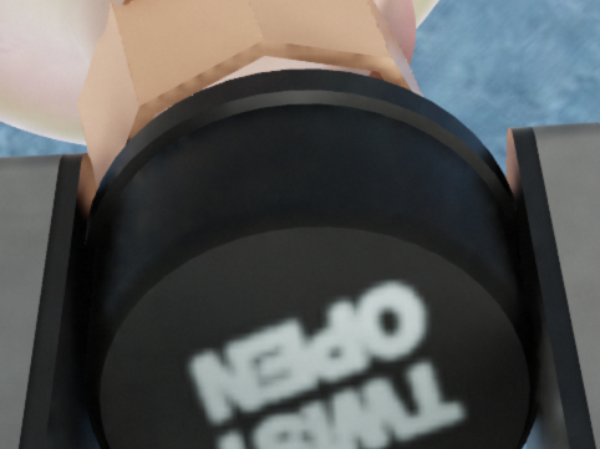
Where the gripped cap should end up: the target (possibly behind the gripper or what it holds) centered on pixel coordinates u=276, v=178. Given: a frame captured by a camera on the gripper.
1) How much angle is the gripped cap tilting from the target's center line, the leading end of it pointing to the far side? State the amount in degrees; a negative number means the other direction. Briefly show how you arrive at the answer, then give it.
Leading end at (305, 258)
10 mm back along its center line: (307, 339)
If it were straight, that would be at (336, 352)
The difference has a component of 18.3 px to the near side
At about 9.48 px/mm, that's 18.3 / 9.48 = 1.9 mm
Its rear end leans asin(1.9 / 10) = 11° that way, so its leading end points to the far side
So: 11

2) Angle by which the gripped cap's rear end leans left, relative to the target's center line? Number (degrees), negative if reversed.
10

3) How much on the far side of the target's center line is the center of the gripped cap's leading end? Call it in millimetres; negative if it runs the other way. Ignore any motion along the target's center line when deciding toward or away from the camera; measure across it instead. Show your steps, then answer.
Leading end at (305, 258), target at (276, 178)
Gap along the axis ≈ 9.3 mm
Pushed straight on, it lands at (278, 178)
Its miss has a component of 0.8 px to the far side
Scale that way ≈ 9.33 px/mm
Offset = 0.8 / 9.33 = 0.1 mm
So: 0.1
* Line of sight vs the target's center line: 43 degrees
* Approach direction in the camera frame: [-0.26, -0.63, 0.73]
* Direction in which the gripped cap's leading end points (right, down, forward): [-0.05, -0.52, 0.85]
